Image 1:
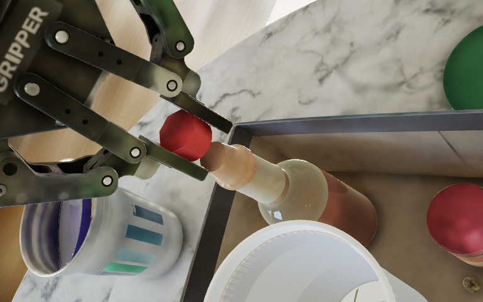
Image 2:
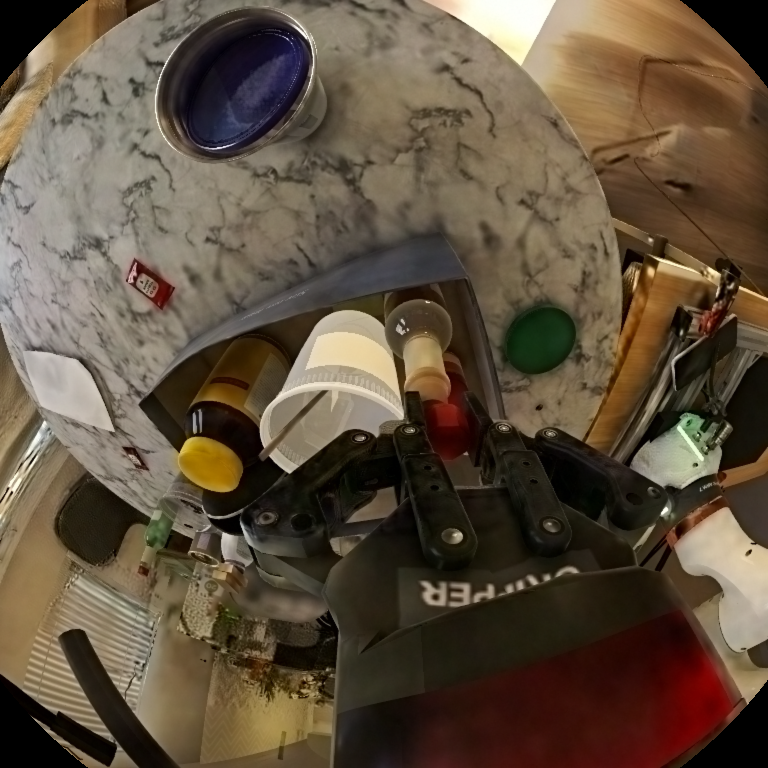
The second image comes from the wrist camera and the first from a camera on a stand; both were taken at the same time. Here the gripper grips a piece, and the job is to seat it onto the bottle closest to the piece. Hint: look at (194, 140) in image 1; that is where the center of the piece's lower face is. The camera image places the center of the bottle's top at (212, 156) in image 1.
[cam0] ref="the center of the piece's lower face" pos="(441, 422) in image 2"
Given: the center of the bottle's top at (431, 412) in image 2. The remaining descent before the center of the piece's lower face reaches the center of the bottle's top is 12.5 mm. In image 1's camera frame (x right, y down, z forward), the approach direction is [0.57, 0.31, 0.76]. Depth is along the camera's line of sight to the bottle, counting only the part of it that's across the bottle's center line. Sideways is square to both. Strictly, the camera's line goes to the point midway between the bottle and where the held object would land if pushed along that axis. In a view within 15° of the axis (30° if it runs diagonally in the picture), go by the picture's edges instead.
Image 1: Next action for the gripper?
Move the piece 0.32 cm toward the bottom of the picture and 0.51 cm toward the viewer. Then slide it straight on.
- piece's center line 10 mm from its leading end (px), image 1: (182, 134)
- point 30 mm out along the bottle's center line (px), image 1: (176, 138)
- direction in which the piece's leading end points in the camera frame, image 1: [0.58, 0.32, 0.75]
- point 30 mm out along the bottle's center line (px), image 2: (437, 456)
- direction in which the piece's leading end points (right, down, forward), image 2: [0.00, -0.60, 0.80]
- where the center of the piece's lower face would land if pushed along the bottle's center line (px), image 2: (438, 404)
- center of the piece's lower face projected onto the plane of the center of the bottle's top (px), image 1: (209, 148)
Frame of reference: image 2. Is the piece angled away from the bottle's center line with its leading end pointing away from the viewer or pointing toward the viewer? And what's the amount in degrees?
1° away
